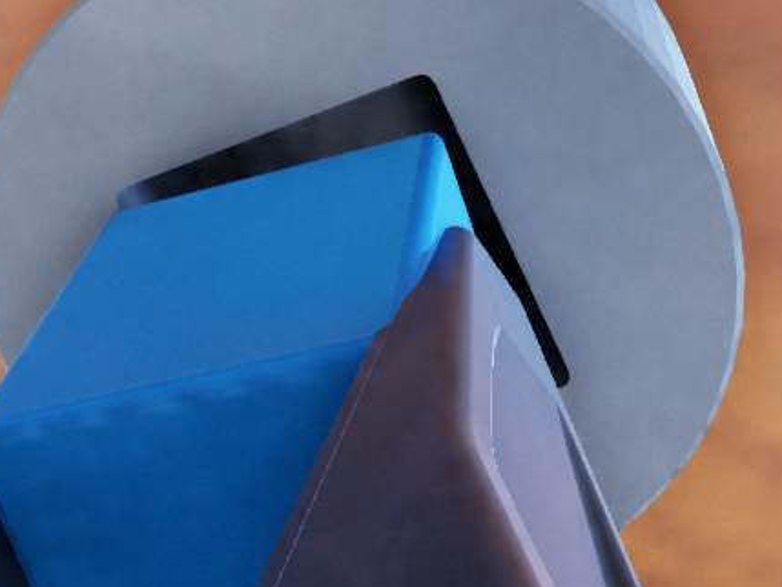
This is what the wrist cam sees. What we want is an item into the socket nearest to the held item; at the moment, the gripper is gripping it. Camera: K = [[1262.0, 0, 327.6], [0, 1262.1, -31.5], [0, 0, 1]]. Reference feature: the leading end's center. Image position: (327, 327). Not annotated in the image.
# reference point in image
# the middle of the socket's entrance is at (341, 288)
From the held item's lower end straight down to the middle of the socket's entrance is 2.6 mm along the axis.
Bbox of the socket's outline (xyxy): [110, 70, 575, 481]

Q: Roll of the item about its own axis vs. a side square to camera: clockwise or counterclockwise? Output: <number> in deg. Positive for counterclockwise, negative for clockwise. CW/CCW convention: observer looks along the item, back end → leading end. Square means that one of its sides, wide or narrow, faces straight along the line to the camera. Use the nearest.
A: 32
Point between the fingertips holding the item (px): (277, 326)
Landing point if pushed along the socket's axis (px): (332, 310)

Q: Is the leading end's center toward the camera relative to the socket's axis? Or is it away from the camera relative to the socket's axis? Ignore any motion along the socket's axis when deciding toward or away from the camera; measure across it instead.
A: Away
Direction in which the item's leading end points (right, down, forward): [0.15, -0.28, 0.95]
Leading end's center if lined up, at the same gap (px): (337, 305)

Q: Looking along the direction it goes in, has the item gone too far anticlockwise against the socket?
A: No

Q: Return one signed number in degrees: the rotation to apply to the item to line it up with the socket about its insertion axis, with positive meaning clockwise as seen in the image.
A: -6

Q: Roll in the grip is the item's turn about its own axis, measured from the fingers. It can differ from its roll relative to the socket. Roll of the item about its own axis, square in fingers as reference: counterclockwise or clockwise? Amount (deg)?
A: Clockwise, 5 deg
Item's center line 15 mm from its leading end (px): (296, 443)
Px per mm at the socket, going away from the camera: 10.5
